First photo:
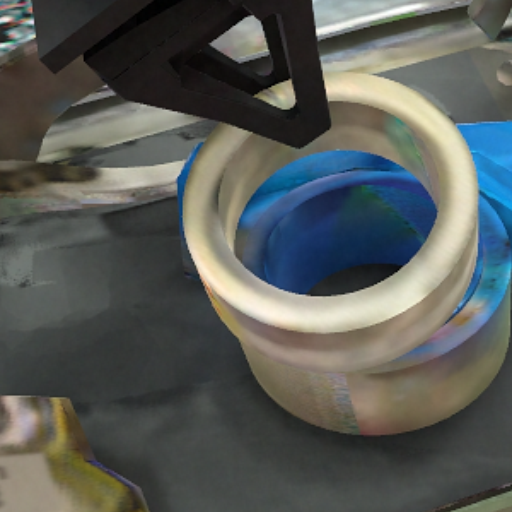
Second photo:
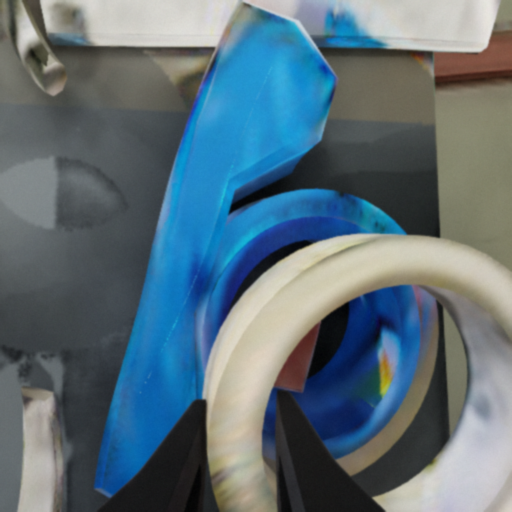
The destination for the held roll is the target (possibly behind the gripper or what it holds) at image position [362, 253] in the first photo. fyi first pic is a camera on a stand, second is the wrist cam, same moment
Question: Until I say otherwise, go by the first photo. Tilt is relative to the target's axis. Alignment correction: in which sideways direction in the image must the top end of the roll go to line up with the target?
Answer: Right
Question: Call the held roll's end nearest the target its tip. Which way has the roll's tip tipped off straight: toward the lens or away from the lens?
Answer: Away from the lens, by 6°.
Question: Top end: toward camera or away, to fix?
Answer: away
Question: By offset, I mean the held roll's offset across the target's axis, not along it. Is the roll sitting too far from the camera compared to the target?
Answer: No
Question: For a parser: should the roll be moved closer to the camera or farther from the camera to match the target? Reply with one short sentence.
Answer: It should be moved farther from the camera.
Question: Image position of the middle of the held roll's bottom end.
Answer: (336, 239)
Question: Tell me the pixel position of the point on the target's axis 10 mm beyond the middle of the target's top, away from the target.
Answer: (361, 236)
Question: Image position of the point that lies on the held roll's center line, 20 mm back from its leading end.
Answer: (329, 207)
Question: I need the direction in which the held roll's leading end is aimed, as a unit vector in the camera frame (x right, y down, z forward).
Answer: [0.13, 0.43, 0.89]
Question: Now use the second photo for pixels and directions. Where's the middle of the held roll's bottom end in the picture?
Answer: (363, 389)
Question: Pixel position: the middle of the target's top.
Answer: (314, 339)
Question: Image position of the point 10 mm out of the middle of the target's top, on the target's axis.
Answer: (322, 345)
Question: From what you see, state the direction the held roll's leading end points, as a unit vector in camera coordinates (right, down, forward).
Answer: [-0.24, -0.09, 0.97]
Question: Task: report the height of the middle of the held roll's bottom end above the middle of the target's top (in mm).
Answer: 23.5 mm
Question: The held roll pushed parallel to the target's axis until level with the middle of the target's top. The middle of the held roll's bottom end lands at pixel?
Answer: (337, 369)
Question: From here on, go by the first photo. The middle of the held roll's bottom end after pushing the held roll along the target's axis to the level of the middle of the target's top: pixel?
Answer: (340, 279)
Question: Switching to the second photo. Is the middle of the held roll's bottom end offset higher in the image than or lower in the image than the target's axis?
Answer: Lower
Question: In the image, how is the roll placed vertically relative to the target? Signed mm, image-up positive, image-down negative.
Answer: -11.1 mm
